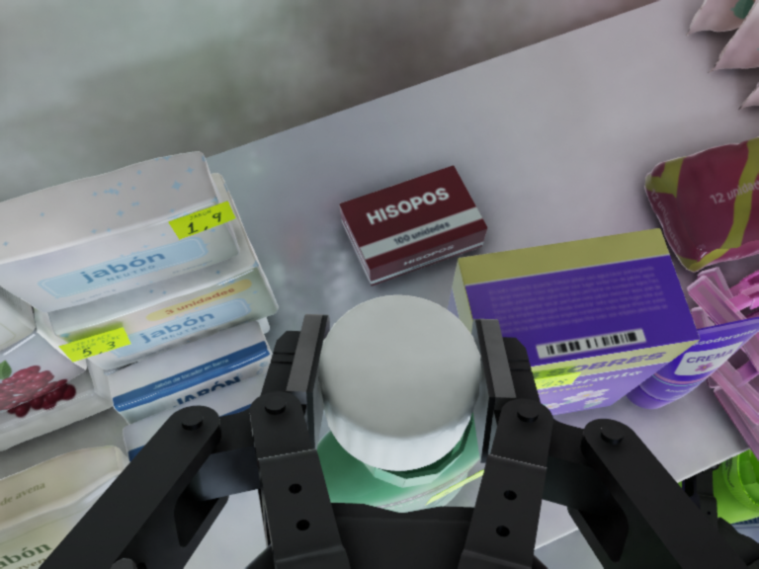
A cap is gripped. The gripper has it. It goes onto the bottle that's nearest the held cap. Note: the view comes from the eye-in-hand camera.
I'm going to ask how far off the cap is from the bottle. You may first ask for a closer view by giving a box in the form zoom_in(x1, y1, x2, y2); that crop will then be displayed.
zoom_in(270, 279, 560, 569)
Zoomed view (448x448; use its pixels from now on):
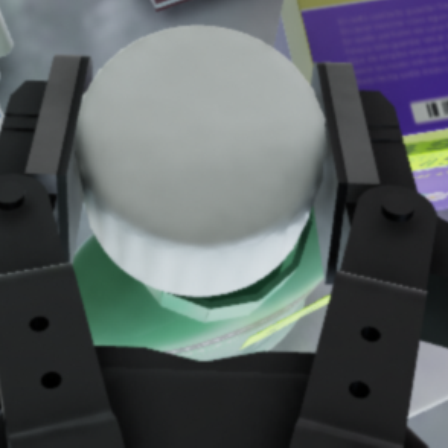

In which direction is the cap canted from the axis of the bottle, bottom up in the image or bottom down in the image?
down

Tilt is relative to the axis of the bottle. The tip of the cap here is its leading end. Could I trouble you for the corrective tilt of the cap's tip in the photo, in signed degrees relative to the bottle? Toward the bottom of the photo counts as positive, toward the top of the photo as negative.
-5°

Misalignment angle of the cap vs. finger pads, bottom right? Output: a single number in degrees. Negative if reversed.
-1

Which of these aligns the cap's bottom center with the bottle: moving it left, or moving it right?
right

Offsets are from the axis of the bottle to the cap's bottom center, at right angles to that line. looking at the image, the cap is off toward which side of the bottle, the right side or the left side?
the left side

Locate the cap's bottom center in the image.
[196, 189]

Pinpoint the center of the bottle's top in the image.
[217, 212]

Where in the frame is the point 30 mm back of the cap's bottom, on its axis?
[202, 138]

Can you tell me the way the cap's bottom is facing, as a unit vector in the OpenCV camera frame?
[-0.01, 0.43, 0.90]

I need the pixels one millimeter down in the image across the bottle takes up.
5.1

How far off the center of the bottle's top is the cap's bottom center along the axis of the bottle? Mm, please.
Unclear when looking along the axis: about 0 to 15 mm. A side view would settle it.

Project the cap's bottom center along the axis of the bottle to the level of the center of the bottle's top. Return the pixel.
[195, 195]
